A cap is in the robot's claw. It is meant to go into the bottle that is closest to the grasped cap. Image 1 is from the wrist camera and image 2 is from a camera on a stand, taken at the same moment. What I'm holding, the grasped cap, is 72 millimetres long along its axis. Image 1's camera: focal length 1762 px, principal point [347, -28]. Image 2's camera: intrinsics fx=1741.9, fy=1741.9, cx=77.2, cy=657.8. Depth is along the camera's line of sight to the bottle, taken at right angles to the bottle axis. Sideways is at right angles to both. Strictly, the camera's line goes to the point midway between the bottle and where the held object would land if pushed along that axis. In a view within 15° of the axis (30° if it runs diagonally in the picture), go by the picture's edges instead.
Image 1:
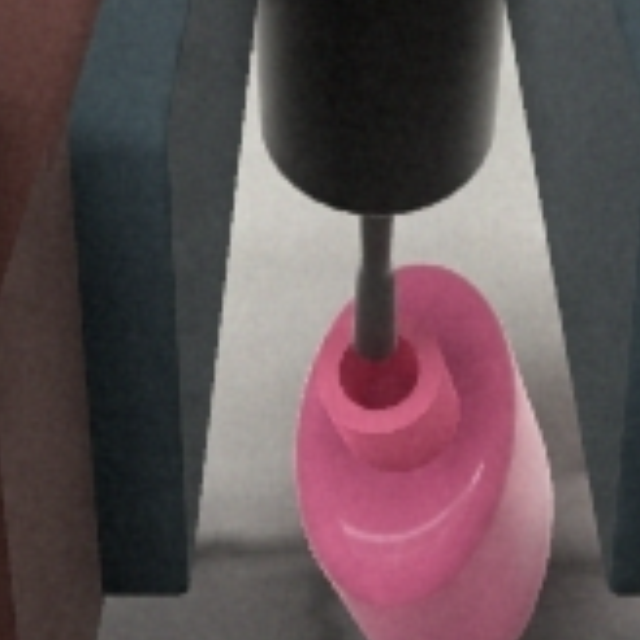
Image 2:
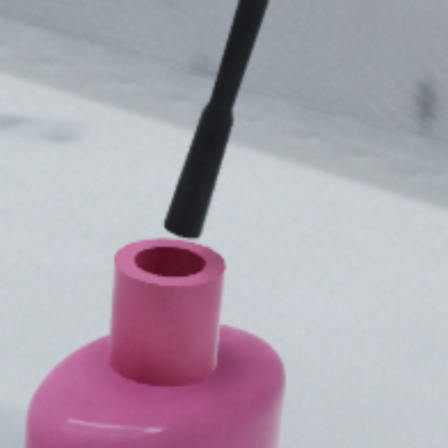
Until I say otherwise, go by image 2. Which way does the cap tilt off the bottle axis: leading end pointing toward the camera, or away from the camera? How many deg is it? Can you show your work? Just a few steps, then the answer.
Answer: If it were straight, the cap would be seen about 67° from end-on
It's seen about 67° from end-on
Its rear end leans 67 - 67 = 0°
Final answer: 0°
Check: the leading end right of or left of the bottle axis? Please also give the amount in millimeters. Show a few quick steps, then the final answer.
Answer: Leading end at [182, 229], bottle at [169, 261]
Gap along the axis ≈ 3.0 mm
Pushed straight in, it lands at [180, 257]
Its miss has a component of 9.8 px right
Scale that way ≈ 10.04 px/mm
Offset = 9.8 / 10.04 = 1.0 mm
Final answer: 1.0 mm right
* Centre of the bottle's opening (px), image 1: [378, 370]
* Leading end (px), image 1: [375, 340]
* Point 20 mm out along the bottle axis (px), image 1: [335, 278]
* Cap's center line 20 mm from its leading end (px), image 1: [376, 217]
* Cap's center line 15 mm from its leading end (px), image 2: [227, 84]
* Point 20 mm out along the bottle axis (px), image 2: [186, 60]
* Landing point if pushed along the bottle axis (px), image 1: [380, 353]
